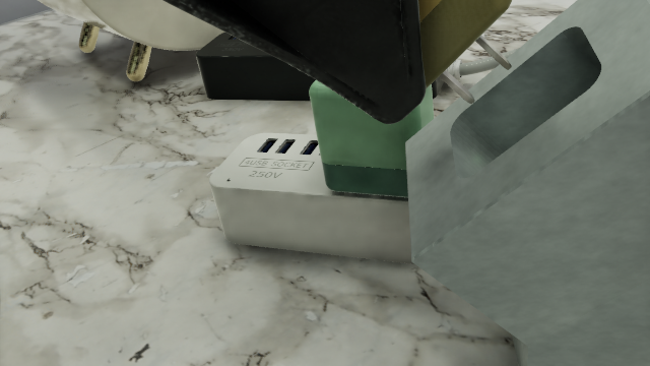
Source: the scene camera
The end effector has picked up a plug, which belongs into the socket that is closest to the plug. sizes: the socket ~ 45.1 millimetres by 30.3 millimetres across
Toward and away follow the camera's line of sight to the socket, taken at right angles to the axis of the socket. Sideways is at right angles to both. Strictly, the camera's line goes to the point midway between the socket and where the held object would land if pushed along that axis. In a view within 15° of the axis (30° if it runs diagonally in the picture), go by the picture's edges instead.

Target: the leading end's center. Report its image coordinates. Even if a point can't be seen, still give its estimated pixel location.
[490, 83]
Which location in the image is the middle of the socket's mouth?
[517, 102]
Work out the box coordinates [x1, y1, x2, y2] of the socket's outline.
[448, 19, 607, 186]
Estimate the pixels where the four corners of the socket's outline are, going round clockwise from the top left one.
[448, 123], [576, 19], [607, 75], [457, 186]
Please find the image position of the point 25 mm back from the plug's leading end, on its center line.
[423, 22]
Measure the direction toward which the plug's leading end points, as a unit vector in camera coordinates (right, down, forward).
[0.76, 0.56, 0.34]
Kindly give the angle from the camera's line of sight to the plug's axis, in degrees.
65 degrees
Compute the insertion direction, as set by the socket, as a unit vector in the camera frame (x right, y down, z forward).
[0.75, 0.55, 0.37]
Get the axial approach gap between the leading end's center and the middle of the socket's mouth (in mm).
8 mm
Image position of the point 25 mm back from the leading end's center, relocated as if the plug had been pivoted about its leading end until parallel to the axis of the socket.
[424, 22]
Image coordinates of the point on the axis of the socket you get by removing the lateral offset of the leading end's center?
[497, 83]
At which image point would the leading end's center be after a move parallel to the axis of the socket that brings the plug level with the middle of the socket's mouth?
[510, 102]
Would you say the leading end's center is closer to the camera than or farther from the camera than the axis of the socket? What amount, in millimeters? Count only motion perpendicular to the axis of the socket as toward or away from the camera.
farther, 3 mm
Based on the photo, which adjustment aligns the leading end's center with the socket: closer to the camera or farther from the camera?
closer
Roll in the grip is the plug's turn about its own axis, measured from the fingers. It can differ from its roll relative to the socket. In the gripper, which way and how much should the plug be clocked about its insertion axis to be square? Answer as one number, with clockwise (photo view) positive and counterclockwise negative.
8°
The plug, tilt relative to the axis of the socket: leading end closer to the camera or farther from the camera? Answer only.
closer
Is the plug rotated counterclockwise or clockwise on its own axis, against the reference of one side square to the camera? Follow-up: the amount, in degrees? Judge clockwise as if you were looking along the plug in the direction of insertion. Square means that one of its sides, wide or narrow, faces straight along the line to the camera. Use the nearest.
clockwise, 9 degrees
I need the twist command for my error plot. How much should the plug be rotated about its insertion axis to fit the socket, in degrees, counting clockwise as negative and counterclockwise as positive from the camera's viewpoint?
-7°
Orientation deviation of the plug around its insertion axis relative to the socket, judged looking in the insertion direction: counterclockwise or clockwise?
counterclockwise
